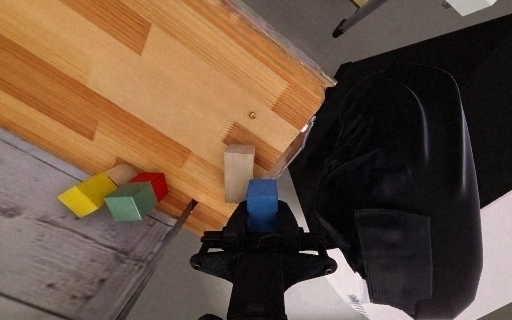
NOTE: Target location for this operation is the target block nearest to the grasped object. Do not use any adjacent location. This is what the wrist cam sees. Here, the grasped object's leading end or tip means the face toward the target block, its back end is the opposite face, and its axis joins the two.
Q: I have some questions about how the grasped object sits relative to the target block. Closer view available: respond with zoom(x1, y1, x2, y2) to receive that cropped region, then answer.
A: zoom(200, 130, 360, 290)
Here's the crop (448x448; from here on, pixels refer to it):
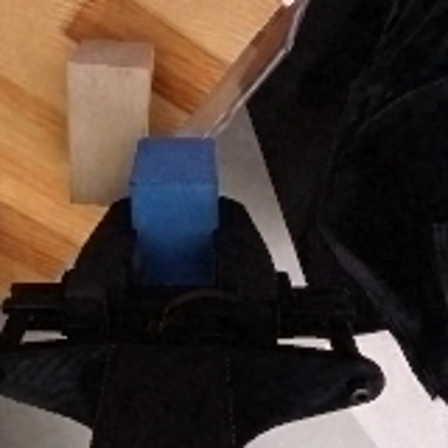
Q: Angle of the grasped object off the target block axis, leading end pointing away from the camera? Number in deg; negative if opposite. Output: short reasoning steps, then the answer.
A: If it were straight, the grasped object would be seen about 37° from end-on
It's seen about 37° from end-on
Its back end leans 37 - 37 = 0°
Answer: 0
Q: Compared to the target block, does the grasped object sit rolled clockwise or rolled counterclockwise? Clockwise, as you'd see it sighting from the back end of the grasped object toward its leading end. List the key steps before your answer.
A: Across its leading end, its midline runs from [143, 204] to [215, 204]
Matched to the target block, that would run from [143, 201] to [215, 208]
So it's rolled about 6° counterclockwise
Answer: Counterclockwise
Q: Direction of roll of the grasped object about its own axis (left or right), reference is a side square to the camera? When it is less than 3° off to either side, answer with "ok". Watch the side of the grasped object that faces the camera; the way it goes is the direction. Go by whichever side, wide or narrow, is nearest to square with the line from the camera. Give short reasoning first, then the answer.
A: Across its leading end, its midline runs from [143, 204] to [215, 204]
Square to the camera, that would run from [143, 202] to [215, 207]
So it's rolled about 4° left
Answer: Left
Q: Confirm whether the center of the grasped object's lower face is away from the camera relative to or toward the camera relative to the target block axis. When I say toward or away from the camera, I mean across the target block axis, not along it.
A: Away
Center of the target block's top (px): [106, 141]
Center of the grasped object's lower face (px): [179, 204]
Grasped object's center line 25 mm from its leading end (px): [177, 249]
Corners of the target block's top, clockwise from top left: [66, 62], [149, 68], [141, 211], [68, 204]
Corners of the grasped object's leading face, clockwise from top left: [138, 136], [215, 135], [216, 265], [147, 264]
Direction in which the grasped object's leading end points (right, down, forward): [0.07, -0.38, 0.92]
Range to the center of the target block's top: 18.0 cm
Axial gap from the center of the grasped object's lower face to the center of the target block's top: 0.8 mm
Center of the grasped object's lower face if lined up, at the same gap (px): [106, 142]
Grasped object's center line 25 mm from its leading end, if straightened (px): [178, 249]
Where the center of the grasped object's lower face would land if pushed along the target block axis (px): [179, 203]
